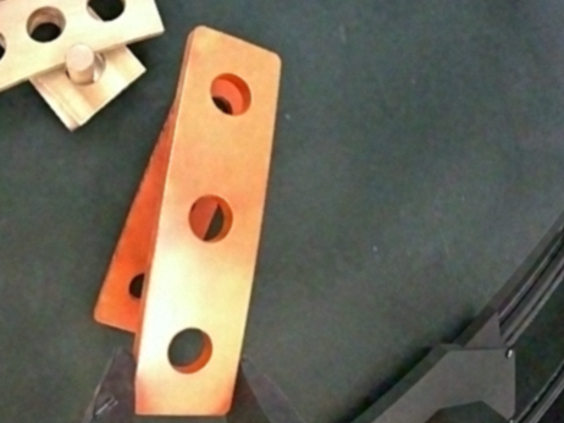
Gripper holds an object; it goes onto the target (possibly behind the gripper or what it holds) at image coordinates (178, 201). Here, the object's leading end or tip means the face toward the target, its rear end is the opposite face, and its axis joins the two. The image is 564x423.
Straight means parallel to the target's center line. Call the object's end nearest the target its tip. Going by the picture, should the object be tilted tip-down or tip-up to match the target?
tip-up

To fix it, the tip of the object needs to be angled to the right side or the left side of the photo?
It needs to be angled to the right side.

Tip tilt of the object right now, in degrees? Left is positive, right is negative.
+7°

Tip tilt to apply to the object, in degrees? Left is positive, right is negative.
-7°

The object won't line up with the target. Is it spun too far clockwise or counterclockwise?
It's spun 9° too far counterclockwise.

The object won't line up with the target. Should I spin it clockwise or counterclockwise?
Spin it 9° clockwise.
